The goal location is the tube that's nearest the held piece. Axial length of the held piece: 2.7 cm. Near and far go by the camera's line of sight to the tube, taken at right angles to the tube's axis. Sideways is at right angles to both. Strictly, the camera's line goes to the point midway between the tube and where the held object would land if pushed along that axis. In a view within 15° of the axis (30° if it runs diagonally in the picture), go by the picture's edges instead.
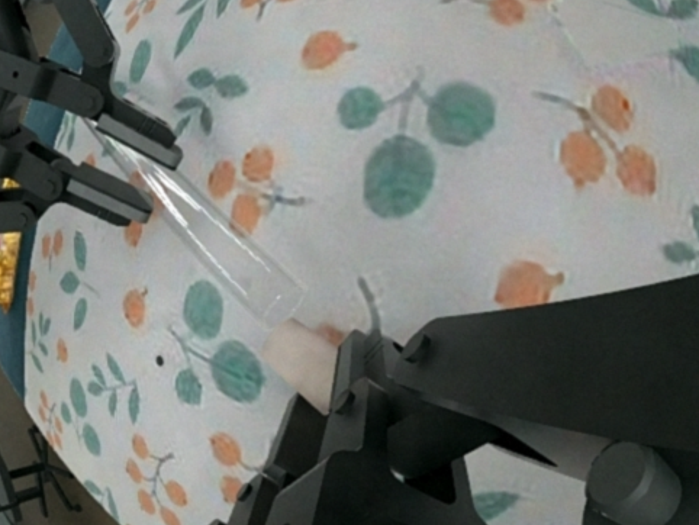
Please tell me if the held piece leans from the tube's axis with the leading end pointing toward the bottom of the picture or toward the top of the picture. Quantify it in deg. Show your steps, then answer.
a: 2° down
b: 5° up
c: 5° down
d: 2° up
Leading end at x=277, y=337
20 mm back along its center line: x=327, y=376
If it were straight, that would be at x=323, y=381
The difference has a component of 6.0 px toward the top of the picture
At about 3.33 px/mm, that's 6.0 / 3.33 = 1.8 mm
Its tail end leans asin(1.8 / 20) = 5° that way, so its leading end points toward the bottom of the picture
Answer: c
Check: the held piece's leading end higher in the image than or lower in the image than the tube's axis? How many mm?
lower, 8.4 mm
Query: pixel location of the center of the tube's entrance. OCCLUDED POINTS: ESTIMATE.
x=285, y=308
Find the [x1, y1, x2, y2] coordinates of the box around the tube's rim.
[265, 287, 304, 328]
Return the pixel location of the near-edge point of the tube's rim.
x=279, y=300
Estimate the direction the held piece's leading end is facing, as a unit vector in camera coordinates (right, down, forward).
[-0.77, -0.53, 0.36]
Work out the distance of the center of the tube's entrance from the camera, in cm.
11.6 cm
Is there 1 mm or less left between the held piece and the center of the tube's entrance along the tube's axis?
no
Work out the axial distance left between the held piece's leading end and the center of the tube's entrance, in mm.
4.6 mm
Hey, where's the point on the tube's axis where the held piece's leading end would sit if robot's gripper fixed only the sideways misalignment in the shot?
x=295, y=317
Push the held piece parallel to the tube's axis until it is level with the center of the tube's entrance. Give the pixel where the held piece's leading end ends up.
x=267, y=327
